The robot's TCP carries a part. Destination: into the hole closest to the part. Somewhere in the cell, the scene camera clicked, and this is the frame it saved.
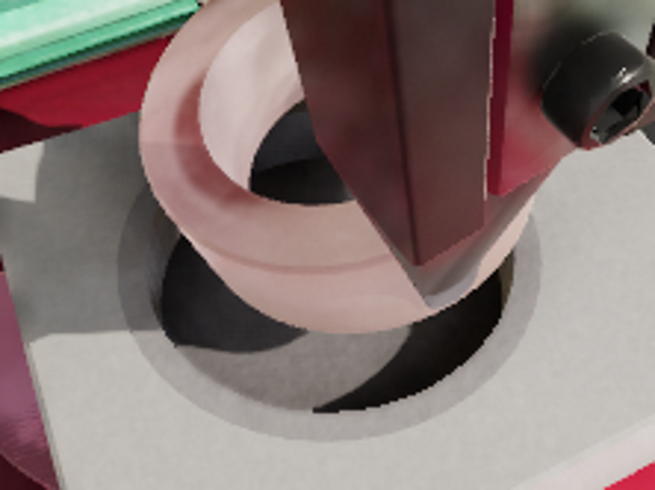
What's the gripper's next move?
Swing the part's upper end 11° right and 9° away from the camera, pivoting on its leading end. Shift the part 3.7 mm left and 5.2 mm towards the camera. Then slide it straight in.
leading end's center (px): (360, 170)
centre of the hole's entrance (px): (331, 239)
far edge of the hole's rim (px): (331, 109)
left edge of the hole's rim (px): (146, 240)
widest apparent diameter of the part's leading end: 347 px
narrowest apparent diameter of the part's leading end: 290 px
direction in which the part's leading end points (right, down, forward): [0.17, 0.47, 0.86]
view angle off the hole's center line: 36°
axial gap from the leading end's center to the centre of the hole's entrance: 6.8 mm
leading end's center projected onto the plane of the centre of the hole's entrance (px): (360, 205)
